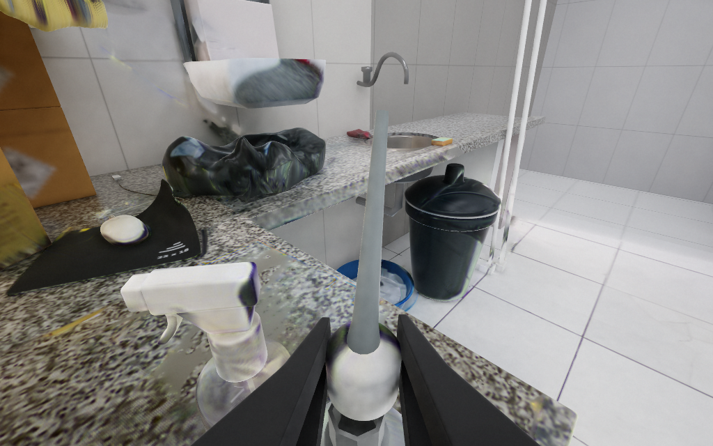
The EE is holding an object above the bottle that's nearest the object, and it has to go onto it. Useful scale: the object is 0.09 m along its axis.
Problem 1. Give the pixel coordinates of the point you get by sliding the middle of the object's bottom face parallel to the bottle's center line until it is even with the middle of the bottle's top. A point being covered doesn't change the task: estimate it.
(362, 395)

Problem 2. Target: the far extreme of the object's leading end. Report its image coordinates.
(362, 353)

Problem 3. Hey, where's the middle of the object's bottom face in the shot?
(362, 383)

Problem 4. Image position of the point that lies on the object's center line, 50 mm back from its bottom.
(364, 273)

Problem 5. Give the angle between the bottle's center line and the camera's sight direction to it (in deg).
32.1 degrees

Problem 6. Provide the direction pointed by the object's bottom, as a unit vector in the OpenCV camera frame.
[0.00, 0.86, 0.50]

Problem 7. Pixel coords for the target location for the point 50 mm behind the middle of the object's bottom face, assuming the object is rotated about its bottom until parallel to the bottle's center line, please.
(364, 266)

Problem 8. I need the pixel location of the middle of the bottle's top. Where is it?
(356, 409)

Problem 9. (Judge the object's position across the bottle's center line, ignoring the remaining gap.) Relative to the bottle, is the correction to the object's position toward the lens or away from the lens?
Toward the lens

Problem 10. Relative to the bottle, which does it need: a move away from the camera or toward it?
toward

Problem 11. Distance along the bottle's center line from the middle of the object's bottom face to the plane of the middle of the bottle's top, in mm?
6 mm

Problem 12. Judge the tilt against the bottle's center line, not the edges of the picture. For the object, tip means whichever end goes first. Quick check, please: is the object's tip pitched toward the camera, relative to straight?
No

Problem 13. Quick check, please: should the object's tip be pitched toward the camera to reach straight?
Yes
